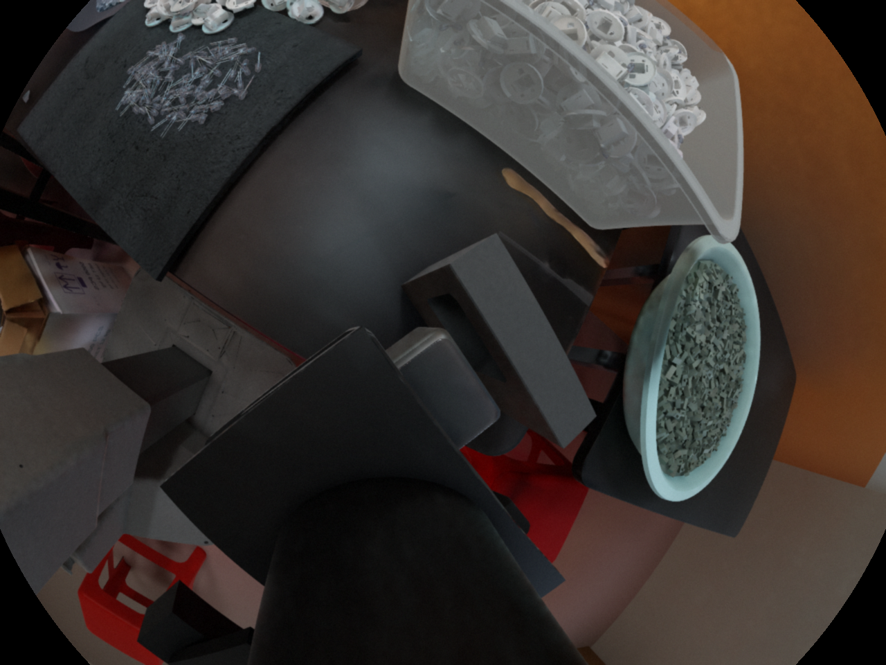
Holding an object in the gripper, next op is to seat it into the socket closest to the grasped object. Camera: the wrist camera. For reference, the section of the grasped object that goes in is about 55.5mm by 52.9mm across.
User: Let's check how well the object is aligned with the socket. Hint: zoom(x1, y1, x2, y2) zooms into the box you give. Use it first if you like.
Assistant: zoom(410, 240, 620, 450)
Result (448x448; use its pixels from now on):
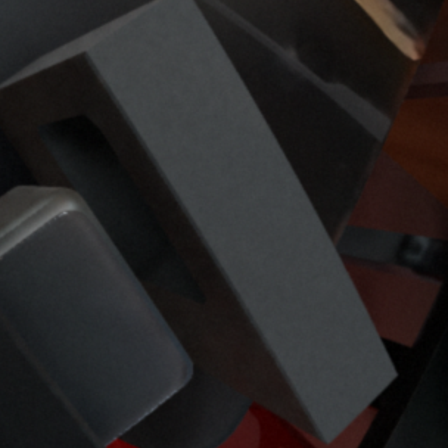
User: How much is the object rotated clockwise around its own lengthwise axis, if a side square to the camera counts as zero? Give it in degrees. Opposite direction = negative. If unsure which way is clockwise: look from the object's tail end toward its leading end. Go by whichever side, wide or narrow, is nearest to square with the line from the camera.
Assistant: 19
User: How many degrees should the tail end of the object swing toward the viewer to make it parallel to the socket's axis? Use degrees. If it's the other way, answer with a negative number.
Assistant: 0
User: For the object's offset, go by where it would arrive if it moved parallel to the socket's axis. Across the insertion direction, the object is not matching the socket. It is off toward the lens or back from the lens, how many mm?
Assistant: Toward the lens, 12 mm.
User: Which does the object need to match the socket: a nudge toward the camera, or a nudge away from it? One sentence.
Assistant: It needs a nudge away from the camera.
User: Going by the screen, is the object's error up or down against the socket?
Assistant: The error is down on the screen.
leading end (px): (107,270)
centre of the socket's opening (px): (115,209)
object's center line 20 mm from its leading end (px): (42,321)
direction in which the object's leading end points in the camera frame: [0.78, -0.59, 0.21]
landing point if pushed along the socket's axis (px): (151,236)
